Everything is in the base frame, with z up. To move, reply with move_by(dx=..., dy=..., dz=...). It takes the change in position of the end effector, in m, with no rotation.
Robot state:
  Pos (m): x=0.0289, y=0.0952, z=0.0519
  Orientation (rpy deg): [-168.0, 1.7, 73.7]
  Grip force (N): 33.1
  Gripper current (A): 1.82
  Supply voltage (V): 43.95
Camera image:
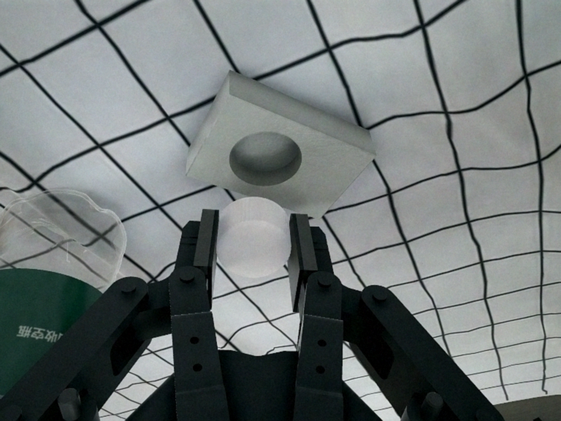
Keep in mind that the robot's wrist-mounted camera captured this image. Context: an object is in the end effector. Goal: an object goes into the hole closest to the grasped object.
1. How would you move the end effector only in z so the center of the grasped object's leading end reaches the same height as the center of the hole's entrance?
move_by(dx=0.0000, dy=0.0000, dz=-0.0236)
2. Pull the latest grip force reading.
33.1 N
